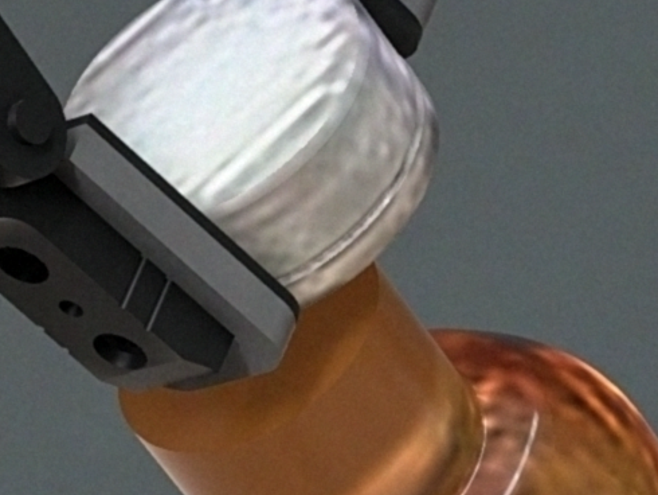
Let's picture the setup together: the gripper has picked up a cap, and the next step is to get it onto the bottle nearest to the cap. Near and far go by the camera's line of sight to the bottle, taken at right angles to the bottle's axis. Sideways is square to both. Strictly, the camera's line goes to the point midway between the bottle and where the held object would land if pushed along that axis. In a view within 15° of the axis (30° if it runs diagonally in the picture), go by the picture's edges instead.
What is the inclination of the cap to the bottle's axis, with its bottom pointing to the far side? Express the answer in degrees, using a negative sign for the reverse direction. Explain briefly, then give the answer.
Bottom at [280, 192]
10 mm back along its center line: [240, 136]
If it were straight, that would be at [239, 135]
The difference has a component of 1.4 px to the near side
At about 5.2 px/mm, that's 1.4 / 5.2 = 0.3 mm
Its top leans asin(0.3 / 10) = 2° that way, so its bottom points to the far side
Answer: +2
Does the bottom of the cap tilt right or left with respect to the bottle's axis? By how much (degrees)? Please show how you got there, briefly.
Bottom at [280, 192]
10 mm back along its center line: [240, 136]
If it were straight, that would be at [239, 135]
The difference has a component of 0.6 px right
At about 8.8 px/mm, that's 0.6 / 8.8 = 0.1 mm
Its top leans asin(0.1 / 10) = 1° that way, so its bottom points left
Answer: 1° left
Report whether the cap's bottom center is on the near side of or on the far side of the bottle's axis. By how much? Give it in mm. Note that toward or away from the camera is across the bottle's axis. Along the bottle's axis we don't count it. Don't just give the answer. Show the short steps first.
Bottom at [280, 192], bottle at [247, 336]
Gap along the axis ≈ 8.7 mm
Pushed straight on, it lands at [315, 241]
Its miss has a component of 36.4 px to the far side
Scale that way ≈ 5.32 px/mm
Offset = 36.4 / 5.32 = 6.8 mm
Answer: 6.8 mm to the far side
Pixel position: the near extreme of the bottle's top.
[301, 413]
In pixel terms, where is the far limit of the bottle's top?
[195, 262]
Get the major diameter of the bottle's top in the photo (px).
296
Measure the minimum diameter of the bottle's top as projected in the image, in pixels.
181
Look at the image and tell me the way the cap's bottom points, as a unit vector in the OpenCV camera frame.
[0.46, 0.63, 0.62]
